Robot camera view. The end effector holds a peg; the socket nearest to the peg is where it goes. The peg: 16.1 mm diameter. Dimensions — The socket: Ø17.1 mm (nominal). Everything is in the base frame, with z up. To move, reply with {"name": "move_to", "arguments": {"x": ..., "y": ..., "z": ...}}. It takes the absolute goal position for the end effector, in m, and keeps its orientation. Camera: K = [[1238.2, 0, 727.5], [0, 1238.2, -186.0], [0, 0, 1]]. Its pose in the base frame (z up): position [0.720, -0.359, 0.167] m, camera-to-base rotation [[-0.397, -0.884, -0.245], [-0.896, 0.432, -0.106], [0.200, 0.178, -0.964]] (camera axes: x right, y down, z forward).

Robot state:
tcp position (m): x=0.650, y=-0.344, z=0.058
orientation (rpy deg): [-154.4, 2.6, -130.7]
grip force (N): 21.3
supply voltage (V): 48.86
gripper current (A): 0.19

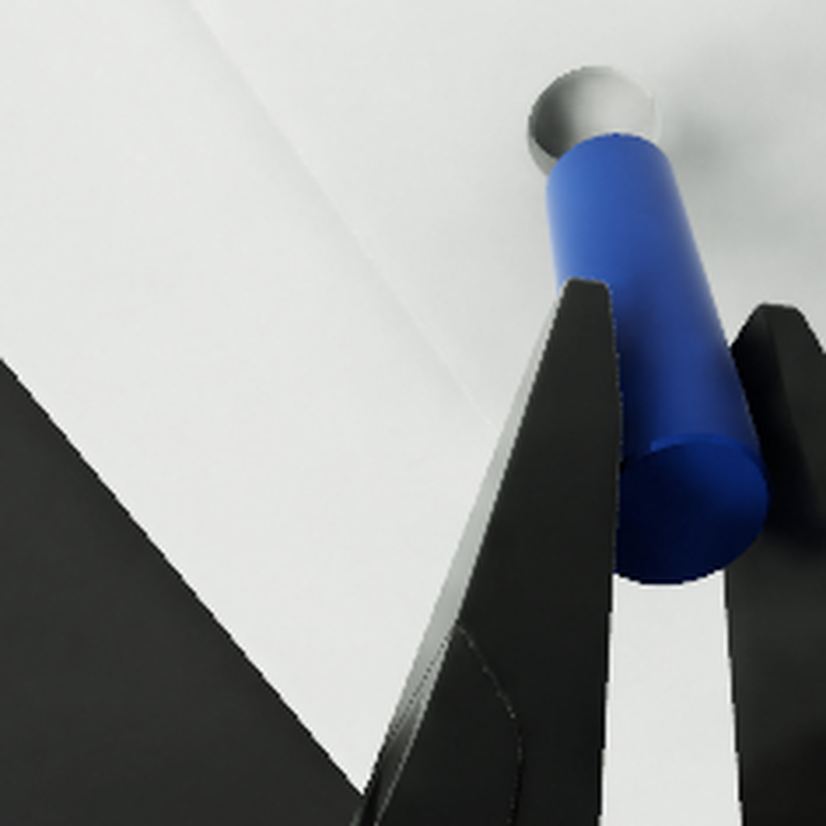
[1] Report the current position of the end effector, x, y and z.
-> x=0.650, y=-0.344, z=0.058
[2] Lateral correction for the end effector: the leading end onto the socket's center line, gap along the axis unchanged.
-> {"name": "move_to", "arguments": {"x": 0.652, "y": -0.344, "z": 0.058}}
